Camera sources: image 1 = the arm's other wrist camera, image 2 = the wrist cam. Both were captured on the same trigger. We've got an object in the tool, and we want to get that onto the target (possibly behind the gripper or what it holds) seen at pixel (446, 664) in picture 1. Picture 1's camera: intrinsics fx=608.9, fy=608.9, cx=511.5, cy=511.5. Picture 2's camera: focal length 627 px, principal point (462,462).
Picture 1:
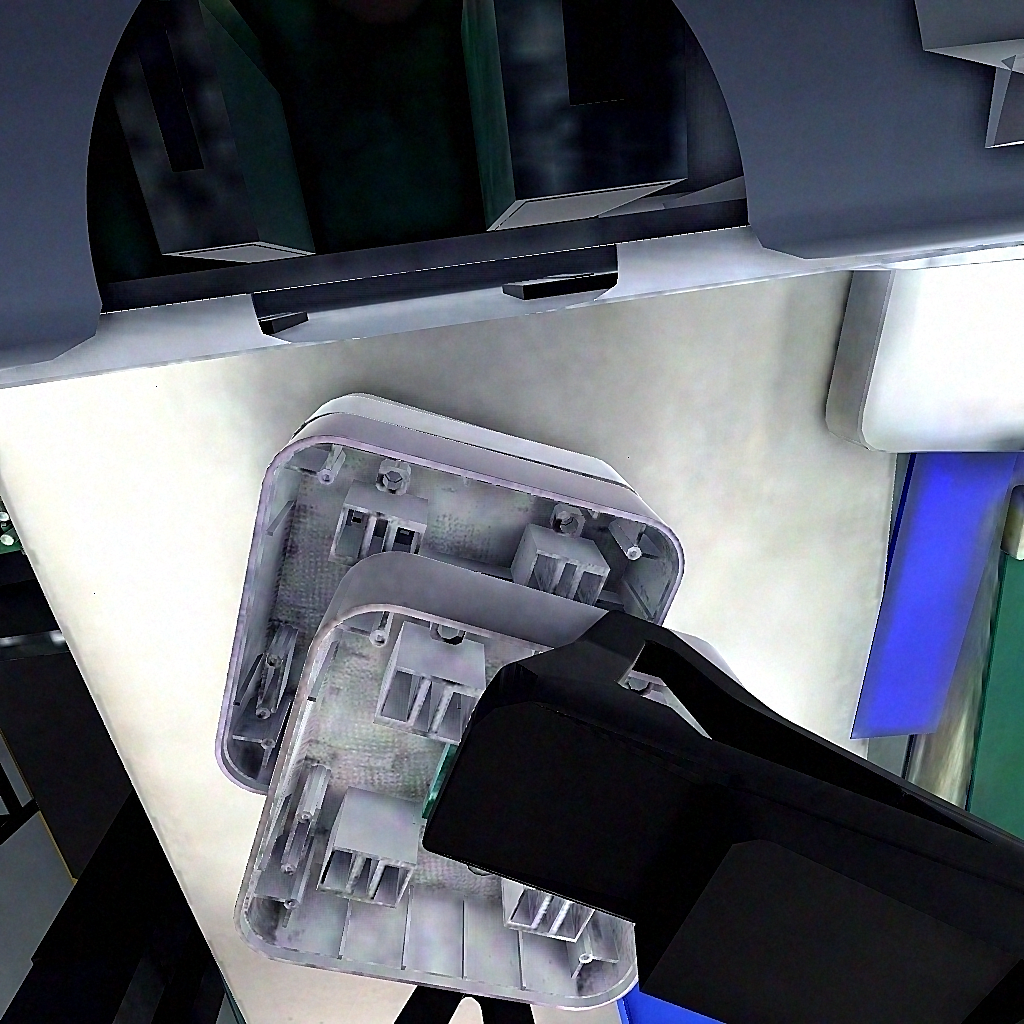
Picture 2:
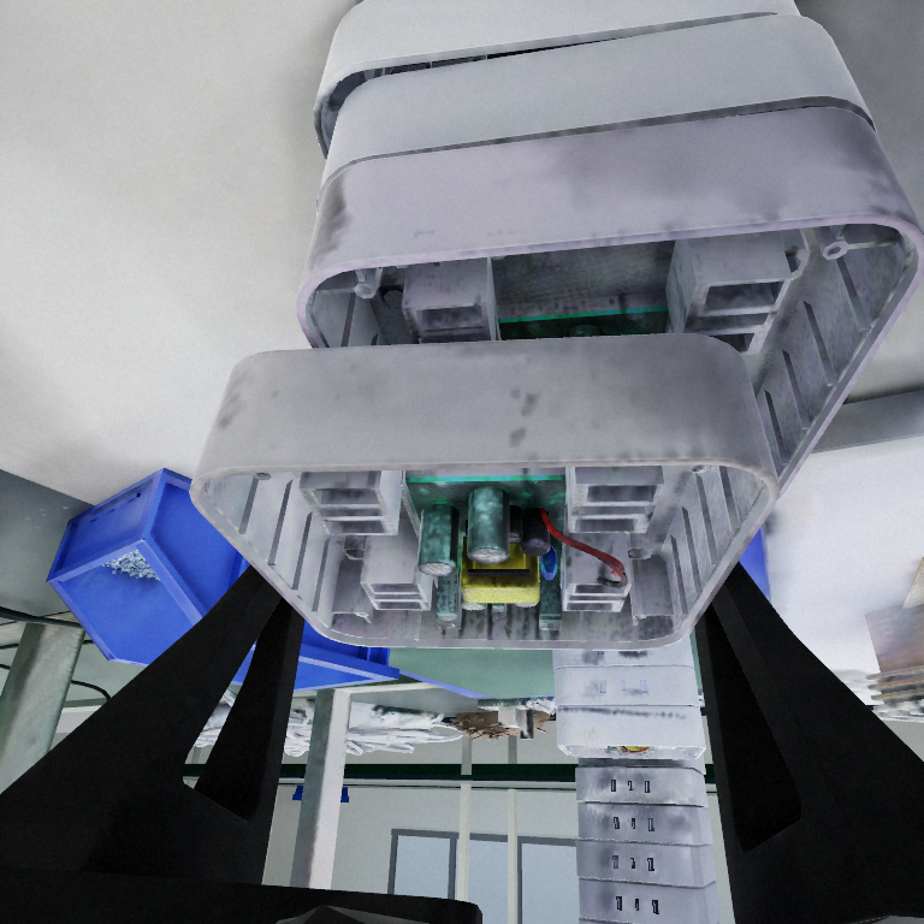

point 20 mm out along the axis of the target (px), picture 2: (592,517)

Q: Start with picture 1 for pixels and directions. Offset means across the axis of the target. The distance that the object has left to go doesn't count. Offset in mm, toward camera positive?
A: -26 mm
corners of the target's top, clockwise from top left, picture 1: (270,416), (705,529), (571,839), (204,789)
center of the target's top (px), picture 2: (585,425)
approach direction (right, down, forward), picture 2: [0.04, -0.87, 0.49]

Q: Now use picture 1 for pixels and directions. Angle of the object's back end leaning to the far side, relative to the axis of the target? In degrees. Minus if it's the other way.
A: -1
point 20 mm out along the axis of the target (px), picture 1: (447,722)
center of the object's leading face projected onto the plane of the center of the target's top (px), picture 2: (489,471)
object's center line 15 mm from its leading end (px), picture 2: (488,543)
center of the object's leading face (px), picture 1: (492,756)

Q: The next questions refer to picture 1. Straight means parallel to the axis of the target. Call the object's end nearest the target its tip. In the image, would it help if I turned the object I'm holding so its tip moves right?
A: No

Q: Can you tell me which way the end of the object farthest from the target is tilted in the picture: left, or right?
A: Left
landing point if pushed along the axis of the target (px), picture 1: (491,747)
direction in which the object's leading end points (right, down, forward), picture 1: [-0.07, -0.34, 0.94]
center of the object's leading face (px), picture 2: (489,483)

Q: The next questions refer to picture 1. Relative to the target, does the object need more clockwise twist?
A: No.

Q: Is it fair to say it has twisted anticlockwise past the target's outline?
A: No
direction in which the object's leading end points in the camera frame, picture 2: [0.04, -0.85, 0.53]

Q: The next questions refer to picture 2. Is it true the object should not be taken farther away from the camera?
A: Yes

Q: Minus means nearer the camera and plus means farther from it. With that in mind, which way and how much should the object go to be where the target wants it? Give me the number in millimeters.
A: -18 mm

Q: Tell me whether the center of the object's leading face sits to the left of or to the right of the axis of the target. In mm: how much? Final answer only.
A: left, 21 mm
